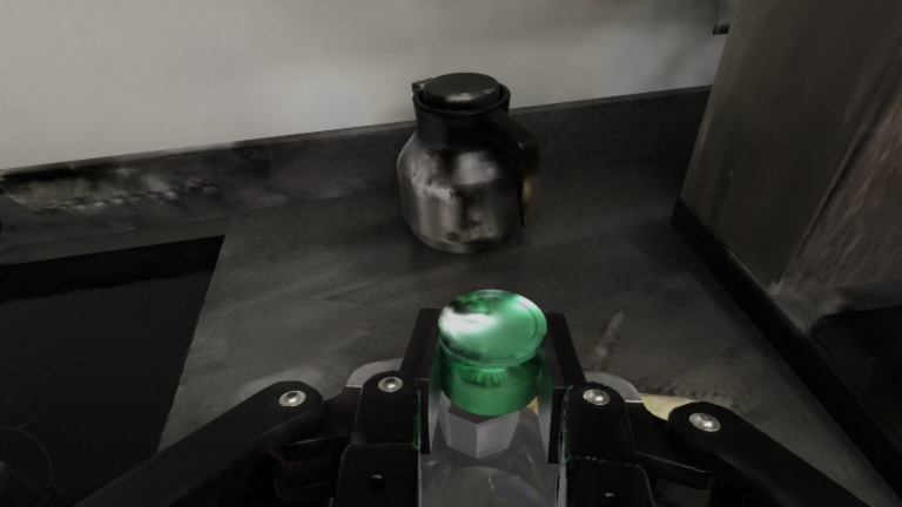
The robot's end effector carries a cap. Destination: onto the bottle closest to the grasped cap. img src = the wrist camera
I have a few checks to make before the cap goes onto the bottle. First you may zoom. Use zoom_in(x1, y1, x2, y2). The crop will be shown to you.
zoom_in(400, 240, 590, 430)
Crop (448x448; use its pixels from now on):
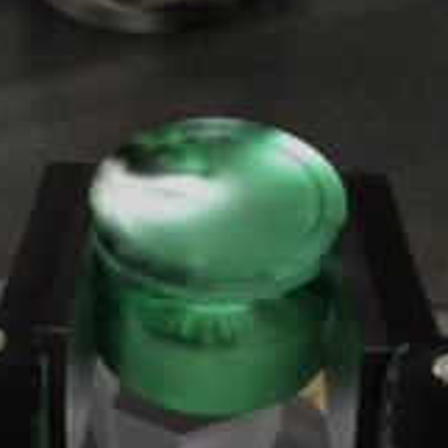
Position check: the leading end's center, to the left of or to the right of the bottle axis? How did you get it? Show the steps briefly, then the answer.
Leading end at [211, 316], bottle at [182, 355]
Gap along the axis ≈ 4.9 mm
Pushed straight on, it lands at [211, 340]
Its miss has a component of 28.5 px to the right
Scale that way ≈ 7.99 px/mm
Offset = 28.5 / 7.99 = 3.6 mm
Answer: Right
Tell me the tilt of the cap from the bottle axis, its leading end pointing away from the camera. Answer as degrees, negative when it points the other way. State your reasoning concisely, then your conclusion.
If it were straight, the cap would be seen about 37° from end-on
It's seen about 43° from end-on
Its top leans 43 - 37 = 6° further from the camera, so its leading end points nearer to the camera
Answer: -6
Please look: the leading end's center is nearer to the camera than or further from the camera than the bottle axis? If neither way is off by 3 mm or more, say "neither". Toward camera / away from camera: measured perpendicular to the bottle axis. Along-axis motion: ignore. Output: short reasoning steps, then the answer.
Leading end at [211, 316], bottle at [182, 355]
Gap along the axis ≈ 4.9 mm
Pushed straight on, it lands at [211, 340]
Its miss has a component of 15.2 px further from the camera
Scale that way ≈ 6.69 px/mm
Offset = 15.2 / 6.69 = 2.3 mm
Answer: neither
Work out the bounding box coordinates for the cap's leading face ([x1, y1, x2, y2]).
[88, 232, 336, 417]
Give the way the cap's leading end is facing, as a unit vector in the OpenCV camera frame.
[0.02, 0.84, 0.54]
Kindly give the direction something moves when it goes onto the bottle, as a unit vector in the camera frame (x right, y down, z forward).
[0.04, 0.78, 0.63]
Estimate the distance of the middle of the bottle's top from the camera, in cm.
14.7 cm
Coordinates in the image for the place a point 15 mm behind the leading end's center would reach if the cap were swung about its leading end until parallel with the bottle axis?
[212, 235]
